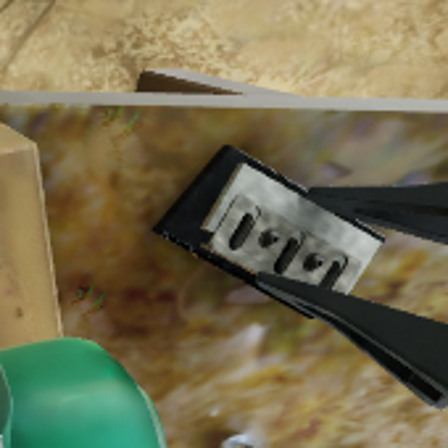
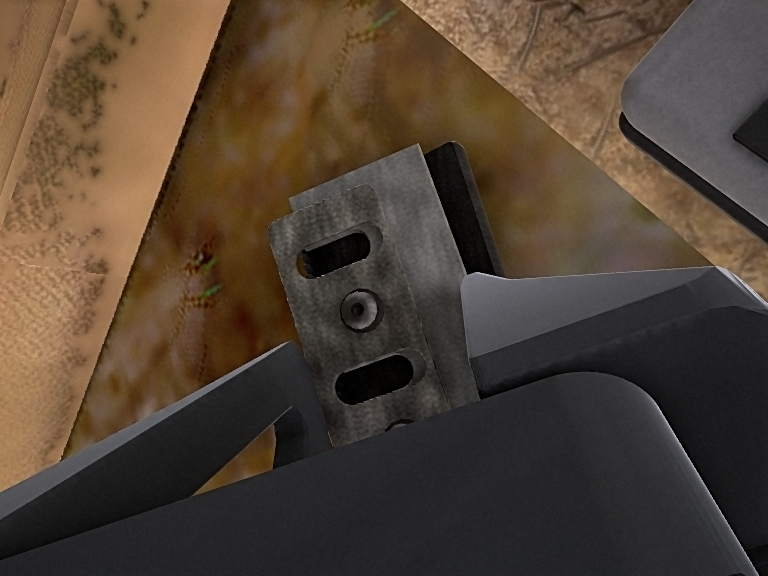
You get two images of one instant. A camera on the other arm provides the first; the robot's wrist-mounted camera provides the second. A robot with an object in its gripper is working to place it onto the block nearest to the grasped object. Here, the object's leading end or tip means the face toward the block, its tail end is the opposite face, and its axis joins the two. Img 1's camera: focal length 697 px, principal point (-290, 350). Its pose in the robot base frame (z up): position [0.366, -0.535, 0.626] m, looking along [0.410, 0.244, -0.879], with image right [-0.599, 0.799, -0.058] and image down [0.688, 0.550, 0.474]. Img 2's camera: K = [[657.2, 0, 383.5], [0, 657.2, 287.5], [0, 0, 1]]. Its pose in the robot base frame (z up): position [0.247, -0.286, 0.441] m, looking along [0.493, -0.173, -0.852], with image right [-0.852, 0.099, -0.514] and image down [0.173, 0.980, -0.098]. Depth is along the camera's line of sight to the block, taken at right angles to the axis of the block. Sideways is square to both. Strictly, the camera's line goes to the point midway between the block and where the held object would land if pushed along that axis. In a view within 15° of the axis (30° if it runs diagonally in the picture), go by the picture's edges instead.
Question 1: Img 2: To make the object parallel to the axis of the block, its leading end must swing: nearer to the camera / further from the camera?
Nearer
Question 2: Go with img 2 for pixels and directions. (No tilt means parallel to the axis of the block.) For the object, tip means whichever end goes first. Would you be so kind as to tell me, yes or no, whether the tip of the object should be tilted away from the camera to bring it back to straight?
No
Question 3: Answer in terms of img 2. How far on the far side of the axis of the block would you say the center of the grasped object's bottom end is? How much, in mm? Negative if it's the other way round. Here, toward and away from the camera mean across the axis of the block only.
-0.5
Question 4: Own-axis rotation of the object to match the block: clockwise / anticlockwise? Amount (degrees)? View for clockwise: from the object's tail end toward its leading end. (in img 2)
Clockwise, 1°
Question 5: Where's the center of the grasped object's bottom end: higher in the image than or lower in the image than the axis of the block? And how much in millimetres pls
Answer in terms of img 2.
Higher, 0.2 mm
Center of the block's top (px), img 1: (271, 236)
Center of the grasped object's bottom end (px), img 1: (285, 241)
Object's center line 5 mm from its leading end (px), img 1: (296, 243)
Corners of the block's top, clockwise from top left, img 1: (230, 146), (390, 235), (308, 316), (155, 236)
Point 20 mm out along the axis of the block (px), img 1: (303, 252)
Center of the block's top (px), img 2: (423, 369)
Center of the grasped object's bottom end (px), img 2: (405, 369)
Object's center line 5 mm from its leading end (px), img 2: (400, 369)
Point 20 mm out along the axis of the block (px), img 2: (372, 370)
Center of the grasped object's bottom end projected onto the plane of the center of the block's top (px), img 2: (425, 368)
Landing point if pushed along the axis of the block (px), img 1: (272, 235)
